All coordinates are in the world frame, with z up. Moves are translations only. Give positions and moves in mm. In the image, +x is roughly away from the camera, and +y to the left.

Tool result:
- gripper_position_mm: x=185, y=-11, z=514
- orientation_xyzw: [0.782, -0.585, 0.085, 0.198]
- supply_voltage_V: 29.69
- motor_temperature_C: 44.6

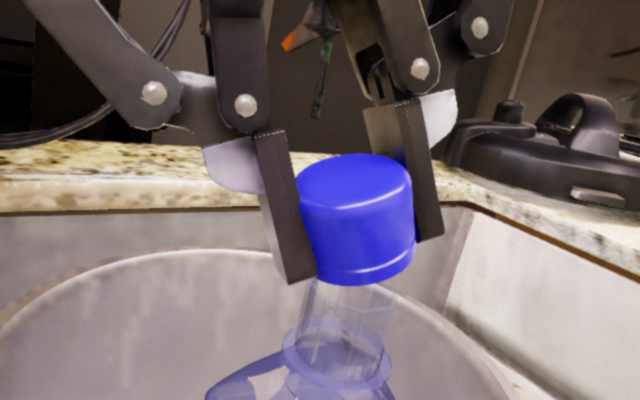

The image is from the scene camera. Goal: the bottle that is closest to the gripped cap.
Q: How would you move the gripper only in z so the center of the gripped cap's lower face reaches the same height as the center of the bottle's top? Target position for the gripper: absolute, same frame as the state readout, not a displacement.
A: x=185, y=-11, z=503
